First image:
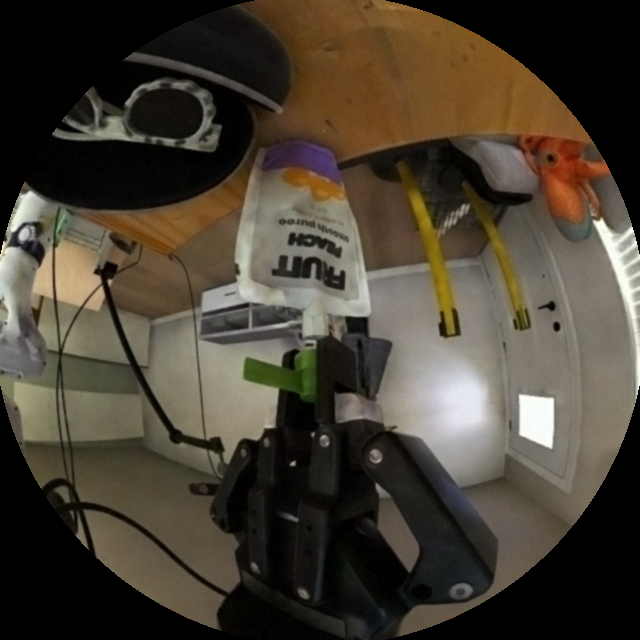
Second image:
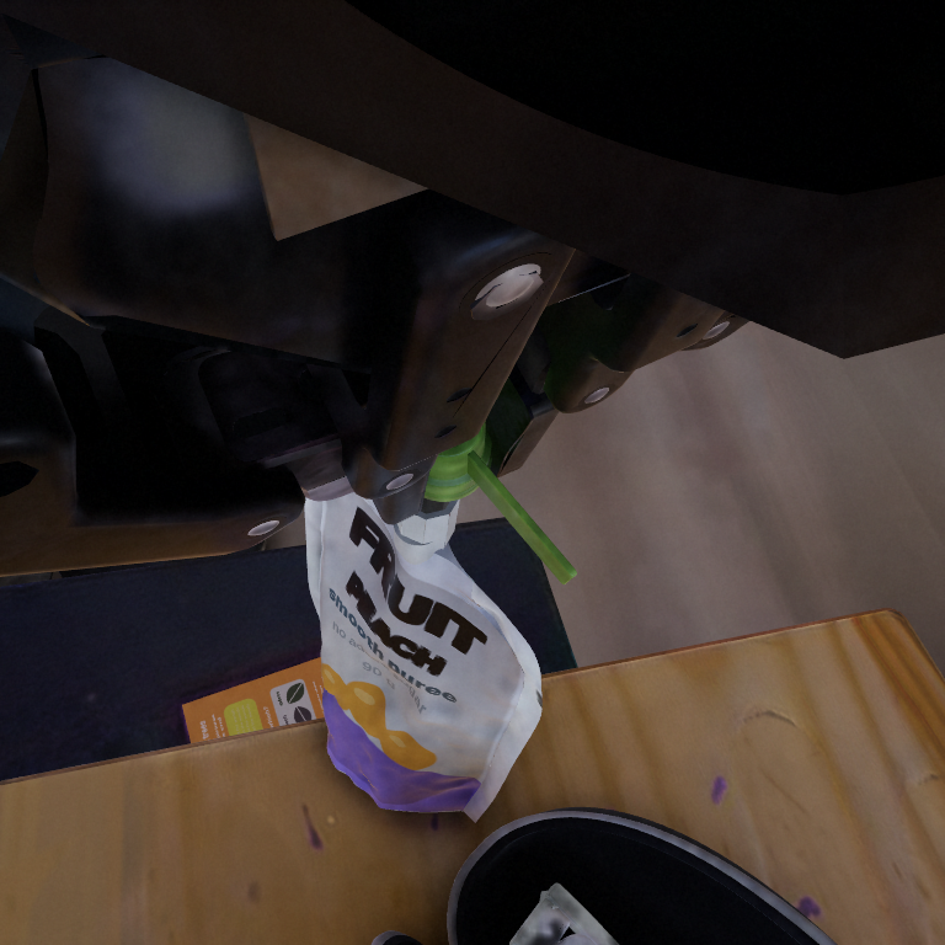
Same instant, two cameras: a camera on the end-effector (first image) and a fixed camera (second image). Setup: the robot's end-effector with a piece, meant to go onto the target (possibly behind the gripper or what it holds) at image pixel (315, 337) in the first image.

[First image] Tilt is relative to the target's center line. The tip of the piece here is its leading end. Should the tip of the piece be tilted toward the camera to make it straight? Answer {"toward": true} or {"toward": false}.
{"toward": true}
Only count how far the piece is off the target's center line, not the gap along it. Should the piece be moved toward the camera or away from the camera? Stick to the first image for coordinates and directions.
toward the camera
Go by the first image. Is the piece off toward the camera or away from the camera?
away from the camera
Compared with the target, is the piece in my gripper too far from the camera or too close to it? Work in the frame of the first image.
It's too far from the camera.
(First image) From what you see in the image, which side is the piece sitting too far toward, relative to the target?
The left
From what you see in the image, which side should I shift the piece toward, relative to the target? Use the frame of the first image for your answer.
The right
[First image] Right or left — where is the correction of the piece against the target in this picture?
Right
